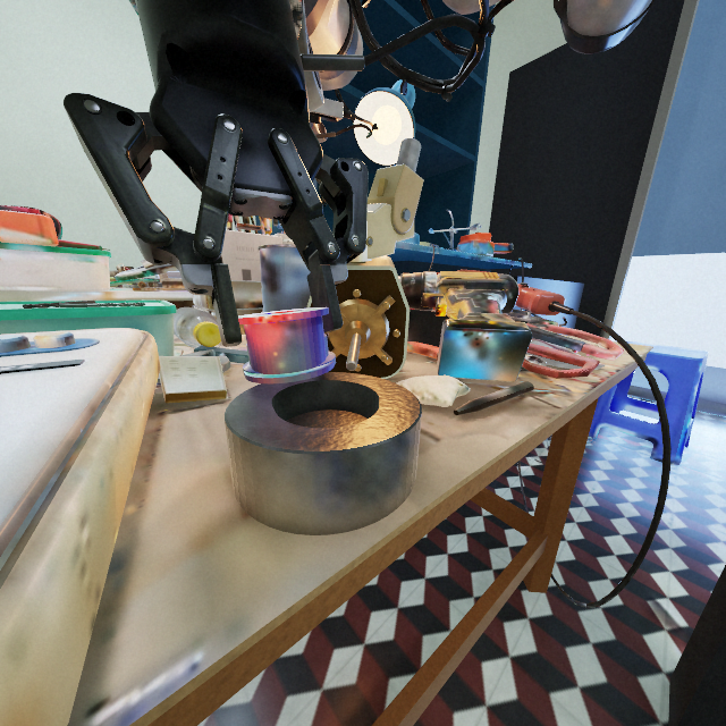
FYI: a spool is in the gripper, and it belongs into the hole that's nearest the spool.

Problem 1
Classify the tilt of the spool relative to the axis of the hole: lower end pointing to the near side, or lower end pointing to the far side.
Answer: Near side

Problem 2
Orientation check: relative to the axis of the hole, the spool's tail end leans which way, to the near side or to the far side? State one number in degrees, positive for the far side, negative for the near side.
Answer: 2

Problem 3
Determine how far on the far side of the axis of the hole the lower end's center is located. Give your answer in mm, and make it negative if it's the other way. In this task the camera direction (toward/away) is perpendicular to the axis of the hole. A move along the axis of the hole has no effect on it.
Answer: 30

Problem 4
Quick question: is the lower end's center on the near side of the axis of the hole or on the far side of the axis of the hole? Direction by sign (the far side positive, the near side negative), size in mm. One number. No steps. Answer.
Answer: 30

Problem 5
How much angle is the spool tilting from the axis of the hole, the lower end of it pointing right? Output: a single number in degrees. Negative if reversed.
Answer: 6

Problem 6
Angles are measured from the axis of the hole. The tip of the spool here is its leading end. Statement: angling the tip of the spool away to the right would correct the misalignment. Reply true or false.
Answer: false

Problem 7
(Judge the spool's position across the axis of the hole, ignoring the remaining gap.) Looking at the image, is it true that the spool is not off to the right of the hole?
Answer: Yes
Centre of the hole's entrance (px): [327, 399]
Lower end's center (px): [291, 368]

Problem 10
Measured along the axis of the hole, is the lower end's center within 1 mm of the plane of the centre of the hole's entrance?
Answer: No
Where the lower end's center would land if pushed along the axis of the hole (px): [292, 381]
